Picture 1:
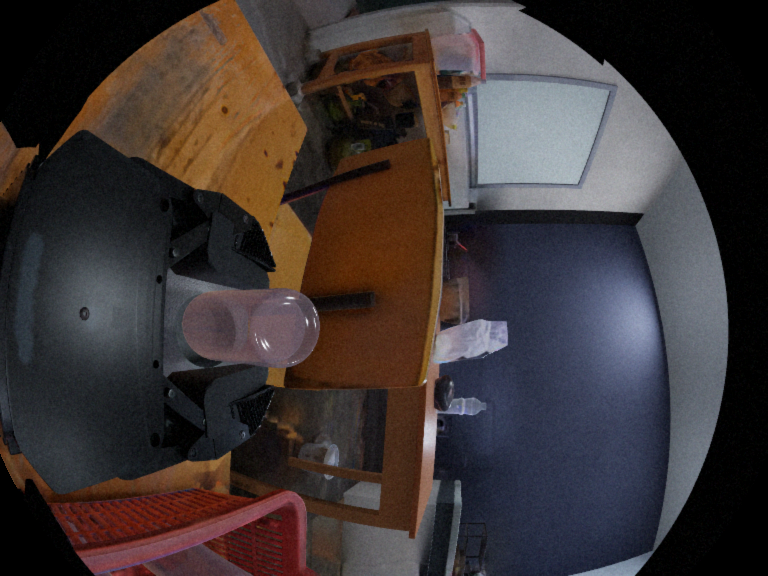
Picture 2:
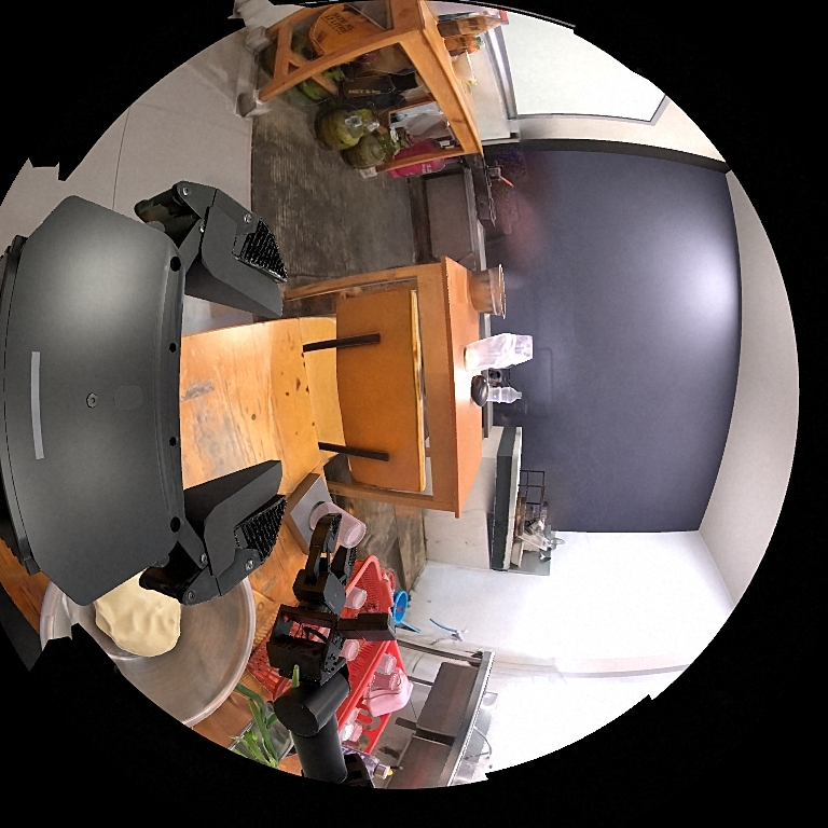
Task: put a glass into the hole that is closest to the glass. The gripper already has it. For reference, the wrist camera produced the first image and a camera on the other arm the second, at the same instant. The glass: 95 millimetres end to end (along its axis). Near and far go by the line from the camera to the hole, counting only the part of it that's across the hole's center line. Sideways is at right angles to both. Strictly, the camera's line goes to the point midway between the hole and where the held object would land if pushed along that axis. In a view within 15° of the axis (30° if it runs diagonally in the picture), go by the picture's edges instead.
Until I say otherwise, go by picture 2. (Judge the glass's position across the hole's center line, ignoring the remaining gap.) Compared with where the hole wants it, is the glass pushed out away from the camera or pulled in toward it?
Pulled in

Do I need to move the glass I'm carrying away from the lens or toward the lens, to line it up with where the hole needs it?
I need to move it away from the lens.

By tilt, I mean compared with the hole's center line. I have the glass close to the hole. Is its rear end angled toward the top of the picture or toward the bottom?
Bottom

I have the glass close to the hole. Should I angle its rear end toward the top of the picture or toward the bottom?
Top

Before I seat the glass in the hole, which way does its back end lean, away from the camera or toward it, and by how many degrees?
Toward the camera, by 9.5 degrees.

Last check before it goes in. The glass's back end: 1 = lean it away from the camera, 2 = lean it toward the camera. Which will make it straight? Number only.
1

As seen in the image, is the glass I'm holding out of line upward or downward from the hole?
upward
